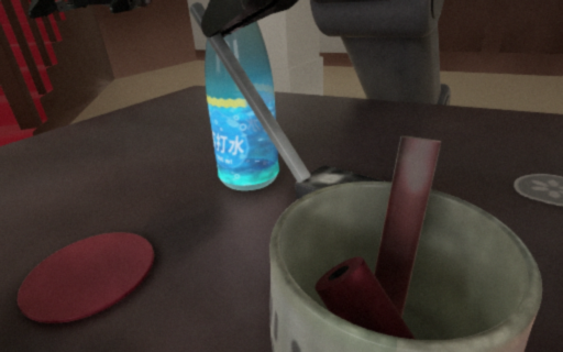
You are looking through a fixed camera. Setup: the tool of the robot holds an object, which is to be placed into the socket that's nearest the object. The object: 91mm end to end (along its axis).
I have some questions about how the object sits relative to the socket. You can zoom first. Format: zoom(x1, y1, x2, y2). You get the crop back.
zoom(210, 90, 460, 340)
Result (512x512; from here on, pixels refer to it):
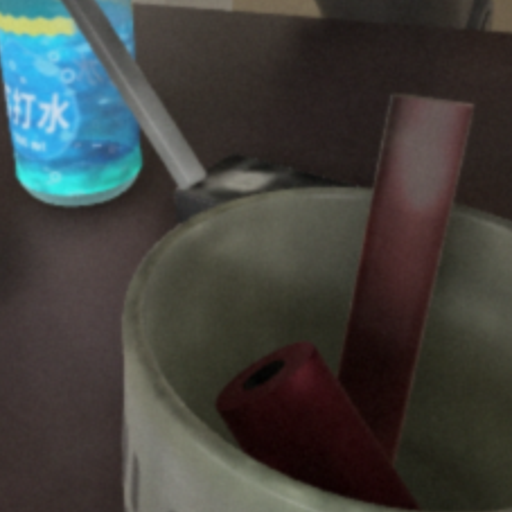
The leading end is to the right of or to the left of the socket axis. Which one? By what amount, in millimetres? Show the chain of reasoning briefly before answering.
Leading end at [195, 183], socket at [263, 374]
Gap along the axis ≈ 40.2 mm
Pushed straight in, it lands at [301, 348]
Its miss has a component of 46.3 px to the right
Scale that way ≈ 4.89 px/mm
Offset = 46.3 / 4.89 = 9.5 mm
=> Right, 9.5 mm
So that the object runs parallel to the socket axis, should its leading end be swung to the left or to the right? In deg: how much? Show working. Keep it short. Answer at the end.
Leading end at [195, 183]
30 mm back along its center line: [118, 63]
If it were straight, that would be at [117, 64]
The difference has a component of 1.2 px to the right
At about 4.74 px/mm, that's 1.2 / 4.74 = 0.3 mm
Its tail end leans asin(0.3 / 30) = 1° that way, so its leading end points to the left
=> Right, 1 deg
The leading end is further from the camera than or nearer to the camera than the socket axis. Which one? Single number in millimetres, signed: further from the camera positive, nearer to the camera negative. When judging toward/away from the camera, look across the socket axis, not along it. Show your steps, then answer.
Leading end at [195, 183], socket at [263, 374]
Gap along the axis ≈ 40.2 mm
Pushed straight in, it lands at [301, 348]
Its miss has a component of 2.0 px further from the camera
Scale that way ≈ 1.39 px/mm
Offset = 2.0 / 1.39 = 1.4 mm
=> 1.4
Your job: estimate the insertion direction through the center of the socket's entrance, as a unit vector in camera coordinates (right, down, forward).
[0.54, 0.84, -0.05]
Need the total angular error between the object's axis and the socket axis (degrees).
1 deg
